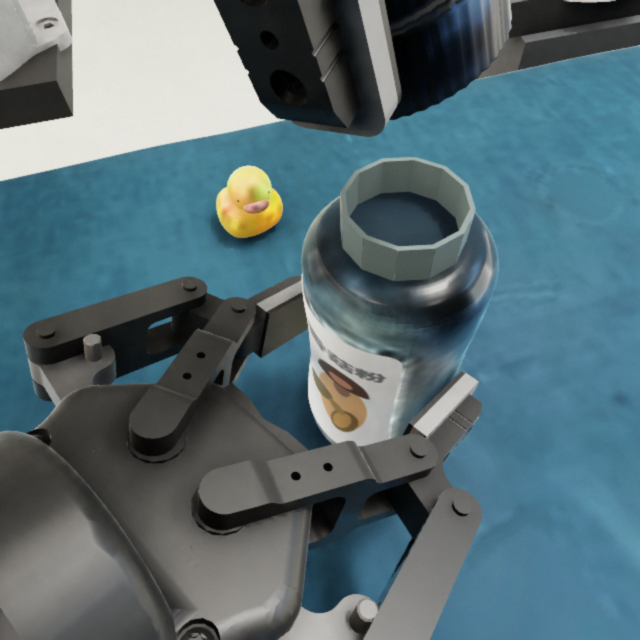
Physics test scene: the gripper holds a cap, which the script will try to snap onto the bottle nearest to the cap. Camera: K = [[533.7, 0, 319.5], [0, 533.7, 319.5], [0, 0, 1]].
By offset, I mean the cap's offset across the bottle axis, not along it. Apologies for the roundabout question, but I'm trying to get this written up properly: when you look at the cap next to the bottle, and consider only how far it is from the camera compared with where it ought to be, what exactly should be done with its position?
Move it farther from the camera

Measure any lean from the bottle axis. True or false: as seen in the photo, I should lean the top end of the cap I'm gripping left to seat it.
False

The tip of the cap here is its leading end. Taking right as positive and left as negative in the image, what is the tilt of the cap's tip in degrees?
20°
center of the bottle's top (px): [406, 199]
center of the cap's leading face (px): [403, 53]
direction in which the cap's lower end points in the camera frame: [0.38, 0.52, 0.76]
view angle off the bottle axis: 47 deg
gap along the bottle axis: 40.9 mm
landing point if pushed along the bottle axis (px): [387, 203]
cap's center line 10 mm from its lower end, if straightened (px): [408, 0]
